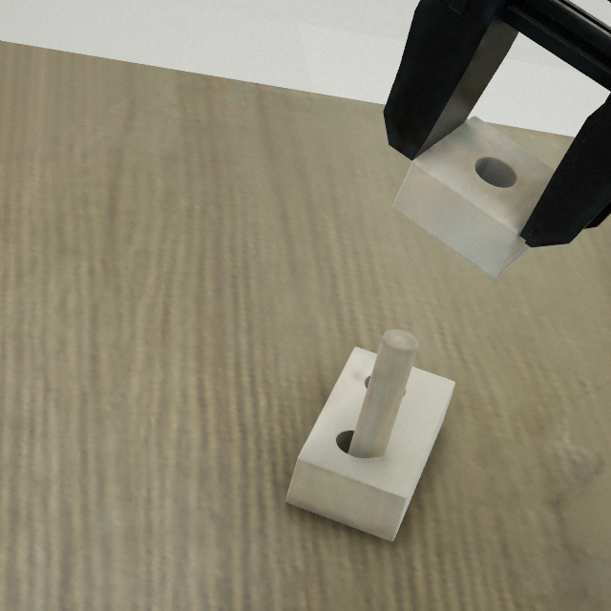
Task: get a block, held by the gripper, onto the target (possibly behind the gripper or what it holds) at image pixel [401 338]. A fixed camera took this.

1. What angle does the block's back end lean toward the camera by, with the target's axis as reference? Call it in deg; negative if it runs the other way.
+10

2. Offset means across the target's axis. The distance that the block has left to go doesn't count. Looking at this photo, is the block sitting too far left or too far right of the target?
It's sitting too far right.

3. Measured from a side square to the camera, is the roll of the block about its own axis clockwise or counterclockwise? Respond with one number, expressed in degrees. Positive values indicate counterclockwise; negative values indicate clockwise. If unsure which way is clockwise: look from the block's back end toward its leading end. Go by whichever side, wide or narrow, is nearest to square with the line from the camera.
-14

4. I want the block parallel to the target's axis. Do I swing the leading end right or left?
Right

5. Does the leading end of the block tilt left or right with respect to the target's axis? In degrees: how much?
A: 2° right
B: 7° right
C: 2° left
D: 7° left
D

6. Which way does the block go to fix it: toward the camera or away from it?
Toward the camera, 2.7 mm.

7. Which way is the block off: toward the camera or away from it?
Away from the camera, 2.7 mm.

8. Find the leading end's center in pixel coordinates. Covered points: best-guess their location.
[472, 218]

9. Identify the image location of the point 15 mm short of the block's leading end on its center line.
[495, 171]

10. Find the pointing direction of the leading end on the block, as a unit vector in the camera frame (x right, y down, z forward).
[-0.30, 0.69, 0.66]

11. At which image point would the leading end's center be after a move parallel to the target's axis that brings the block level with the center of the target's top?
[433, 343]

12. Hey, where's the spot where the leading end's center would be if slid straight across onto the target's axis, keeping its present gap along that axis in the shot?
[439, 213]

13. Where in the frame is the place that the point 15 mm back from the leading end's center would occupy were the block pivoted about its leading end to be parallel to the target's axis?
[490, 163]
